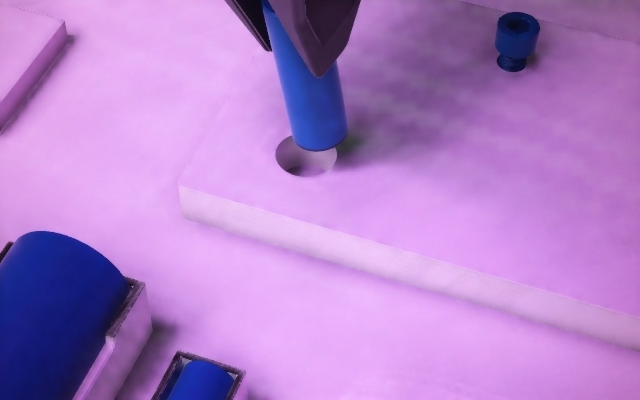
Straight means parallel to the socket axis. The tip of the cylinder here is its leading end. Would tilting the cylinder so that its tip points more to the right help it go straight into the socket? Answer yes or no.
no
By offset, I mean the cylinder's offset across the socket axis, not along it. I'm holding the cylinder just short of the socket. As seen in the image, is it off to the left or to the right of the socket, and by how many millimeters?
To the right, 4 mm
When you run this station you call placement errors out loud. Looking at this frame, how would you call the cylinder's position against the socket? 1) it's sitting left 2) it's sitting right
2
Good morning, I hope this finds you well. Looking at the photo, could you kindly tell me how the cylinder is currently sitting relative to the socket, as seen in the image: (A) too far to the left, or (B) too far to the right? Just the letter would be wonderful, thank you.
B
